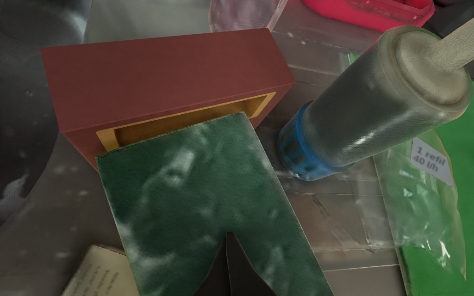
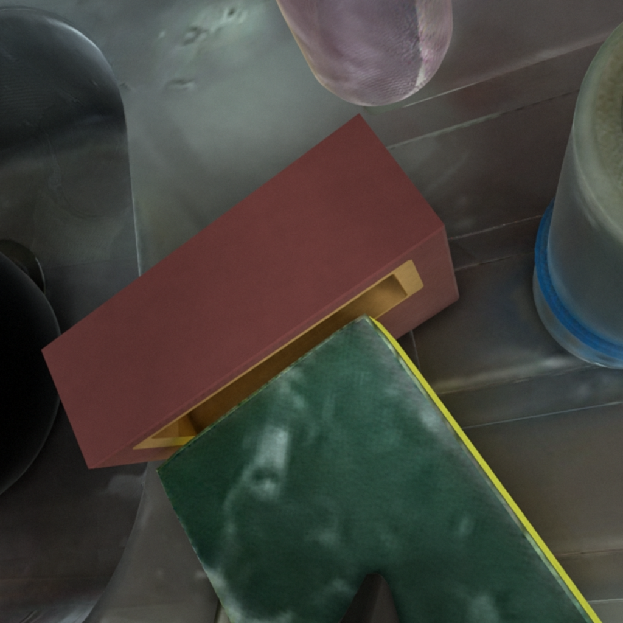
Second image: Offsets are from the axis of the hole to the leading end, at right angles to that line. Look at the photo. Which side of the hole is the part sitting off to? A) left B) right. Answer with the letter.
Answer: A
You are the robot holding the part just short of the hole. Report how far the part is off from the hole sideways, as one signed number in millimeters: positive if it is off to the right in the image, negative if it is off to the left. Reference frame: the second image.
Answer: -7.2 mm
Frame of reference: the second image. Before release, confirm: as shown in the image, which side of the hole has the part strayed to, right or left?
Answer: Left
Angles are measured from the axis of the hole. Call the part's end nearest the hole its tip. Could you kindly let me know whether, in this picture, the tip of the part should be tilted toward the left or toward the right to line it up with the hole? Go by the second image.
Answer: The tip should be tilted toward the right.
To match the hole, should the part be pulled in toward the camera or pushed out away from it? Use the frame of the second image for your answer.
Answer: Pulled in
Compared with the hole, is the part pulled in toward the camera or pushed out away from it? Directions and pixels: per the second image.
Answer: Pushed out
